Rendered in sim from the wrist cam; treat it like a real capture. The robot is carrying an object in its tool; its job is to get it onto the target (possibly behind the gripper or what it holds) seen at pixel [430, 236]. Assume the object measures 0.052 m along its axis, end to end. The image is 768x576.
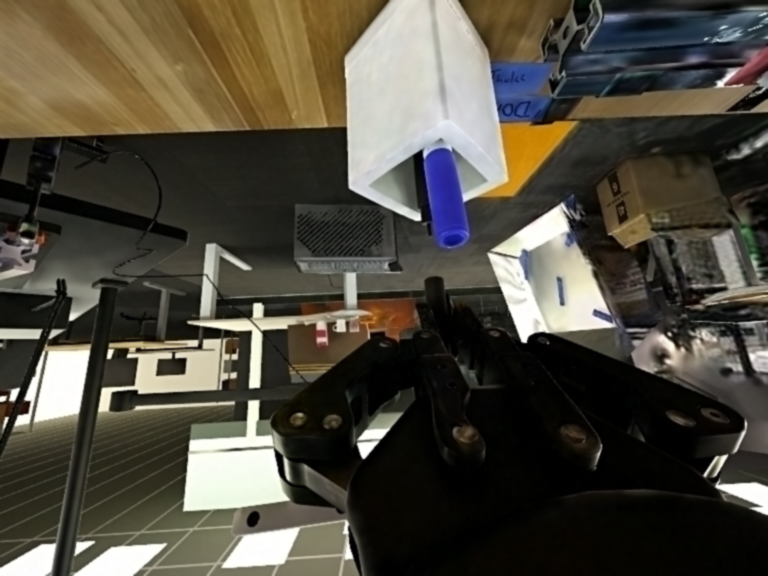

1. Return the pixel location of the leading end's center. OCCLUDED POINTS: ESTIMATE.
(433, 280)
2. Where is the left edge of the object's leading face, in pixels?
(424, 281)
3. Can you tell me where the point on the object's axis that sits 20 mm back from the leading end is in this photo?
(436, 309)
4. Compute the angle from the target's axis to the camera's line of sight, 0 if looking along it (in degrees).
68
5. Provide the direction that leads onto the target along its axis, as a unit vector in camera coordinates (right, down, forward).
[-0.05, -0.97, 0.22]
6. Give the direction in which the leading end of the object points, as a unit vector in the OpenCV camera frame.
[-0.02, -0.92, 0.39]
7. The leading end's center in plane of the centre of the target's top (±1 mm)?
No
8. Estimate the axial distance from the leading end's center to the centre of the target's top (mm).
30
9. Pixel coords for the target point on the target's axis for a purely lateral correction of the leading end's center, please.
(434, 280)
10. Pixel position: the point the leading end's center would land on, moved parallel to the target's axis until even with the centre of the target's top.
(429, 236)
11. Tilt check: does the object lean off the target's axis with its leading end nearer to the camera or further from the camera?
Further
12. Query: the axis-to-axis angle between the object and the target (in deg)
10
